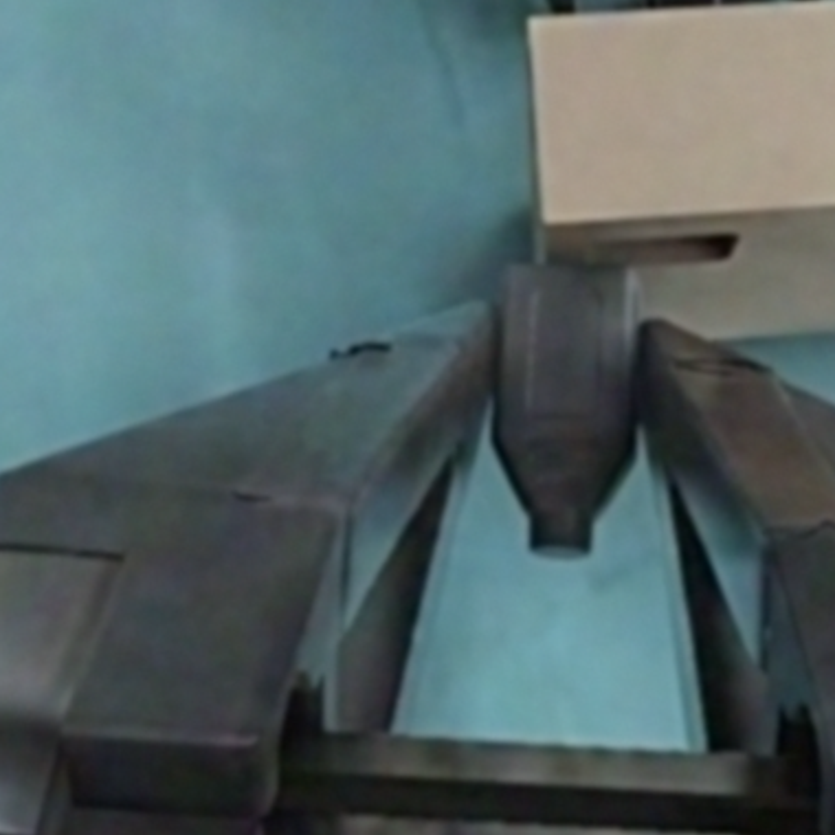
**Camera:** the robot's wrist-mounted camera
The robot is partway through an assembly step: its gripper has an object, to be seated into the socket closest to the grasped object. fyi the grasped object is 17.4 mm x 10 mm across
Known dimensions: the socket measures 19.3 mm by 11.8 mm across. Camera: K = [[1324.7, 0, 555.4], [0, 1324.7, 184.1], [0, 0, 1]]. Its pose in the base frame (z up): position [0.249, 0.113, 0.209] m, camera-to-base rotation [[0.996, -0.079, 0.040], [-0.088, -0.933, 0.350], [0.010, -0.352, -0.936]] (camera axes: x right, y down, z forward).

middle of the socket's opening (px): (659, 251)
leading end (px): (572, 276)
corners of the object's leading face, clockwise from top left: (500, 259), (639, 260), (641, 291), (510, 290)
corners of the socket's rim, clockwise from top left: (585, 242), (742, 232), (729, 260), (582, 270)
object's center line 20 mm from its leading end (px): (565, 427)
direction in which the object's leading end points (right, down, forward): [0.05, -0.89, 0.46]
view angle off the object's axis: 67°
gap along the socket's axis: 0.1 cm
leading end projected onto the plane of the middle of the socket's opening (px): (571, 266)
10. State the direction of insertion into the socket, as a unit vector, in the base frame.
[0.02, 1.00, 0.00]
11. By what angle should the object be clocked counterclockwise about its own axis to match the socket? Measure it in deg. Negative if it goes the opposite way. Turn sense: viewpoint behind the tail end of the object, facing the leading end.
-6
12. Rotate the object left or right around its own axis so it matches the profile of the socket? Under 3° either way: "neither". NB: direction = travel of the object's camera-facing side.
right
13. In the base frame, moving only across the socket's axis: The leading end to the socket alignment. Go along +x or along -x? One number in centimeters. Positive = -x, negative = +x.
-1.1
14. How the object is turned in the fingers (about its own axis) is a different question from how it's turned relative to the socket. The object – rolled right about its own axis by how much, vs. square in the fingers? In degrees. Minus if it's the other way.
-6
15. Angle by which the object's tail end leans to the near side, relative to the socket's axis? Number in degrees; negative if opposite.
7
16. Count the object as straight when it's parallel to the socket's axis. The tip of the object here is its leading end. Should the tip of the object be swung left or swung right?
It should be swung left.
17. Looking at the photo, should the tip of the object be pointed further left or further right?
It should be pointed further left.
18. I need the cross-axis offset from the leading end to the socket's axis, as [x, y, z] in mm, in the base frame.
[11.1, -0.2, 3.7]
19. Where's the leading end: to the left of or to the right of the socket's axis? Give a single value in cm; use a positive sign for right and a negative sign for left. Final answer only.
-1.1
